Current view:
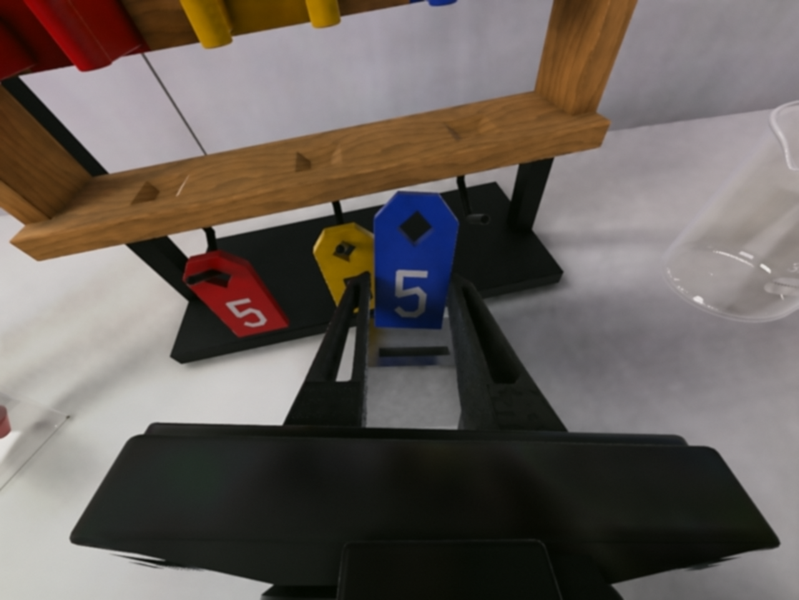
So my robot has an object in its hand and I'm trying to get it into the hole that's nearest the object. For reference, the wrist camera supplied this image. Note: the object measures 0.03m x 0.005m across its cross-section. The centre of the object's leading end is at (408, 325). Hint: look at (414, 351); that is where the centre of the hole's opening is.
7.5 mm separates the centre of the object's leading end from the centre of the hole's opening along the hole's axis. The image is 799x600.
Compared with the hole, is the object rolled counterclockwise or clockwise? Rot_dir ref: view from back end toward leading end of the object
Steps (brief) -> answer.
Across its leading end, its midline runs from (375, 323) to (441, 326)
Matched to the hole, that would run from (374, 325) to (440, 324)
So it's rolled about 5° clockwise
Answer: clockwise

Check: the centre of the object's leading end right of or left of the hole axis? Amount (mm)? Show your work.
Leading end at (408, 325), hole at (414, 351)
Gap along the axis ≈ 7.5 mm
Pushed straight in, it lands at (407, 338)
Its miss has a component of 7.8 px left
Scale that way ≈ 2.21 px/mm
Offset = 7.8 / 2.21 = 3.5 mm
Answer: 3.5 mm left

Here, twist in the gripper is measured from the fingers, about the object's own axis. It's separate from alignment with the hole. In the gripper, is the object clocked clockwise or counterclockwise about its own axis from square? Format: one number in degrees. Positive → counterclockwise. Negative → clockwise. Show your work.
Across its leading end, its midline runs from (375, 323) to (441, 326)
Square in the fingers, that would run from (375, 324) to (441, 326)
So it's rolled about 1° clockwise
Answer: -1

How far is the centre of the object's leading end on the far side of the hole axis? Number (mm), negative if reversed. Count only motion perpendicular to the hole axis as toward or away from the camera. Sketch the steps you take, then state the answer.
Leading end at (408, 325), hole at (414, 351)
Gap along the axis ≈ 7.5 mm
Pushed straight in, it lands at (407, 338)
Its miss has a component of 12.4 px farther from the camera
Scale that way ≈ 1.39 px/mm
Offset = 12.4 / 1.39 = 8.9 mm
Answer: 8.9

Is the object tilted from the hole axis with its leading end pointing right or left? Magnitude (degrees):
1 degree left

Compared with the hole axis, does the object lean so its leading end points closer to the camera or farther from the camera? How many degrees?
4 degrees farther

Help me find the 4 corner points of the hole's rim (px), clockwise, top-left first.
(378, 347), (447, 346), (450, 355), (378, 357)

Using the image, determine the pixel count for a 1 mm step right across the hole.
2.3

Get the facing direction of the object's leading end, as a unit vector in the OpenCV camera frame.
[-0.04, 0.83, 0.56]

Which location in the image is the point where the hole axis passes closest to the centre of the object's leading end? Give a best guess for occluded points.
(415, 337)
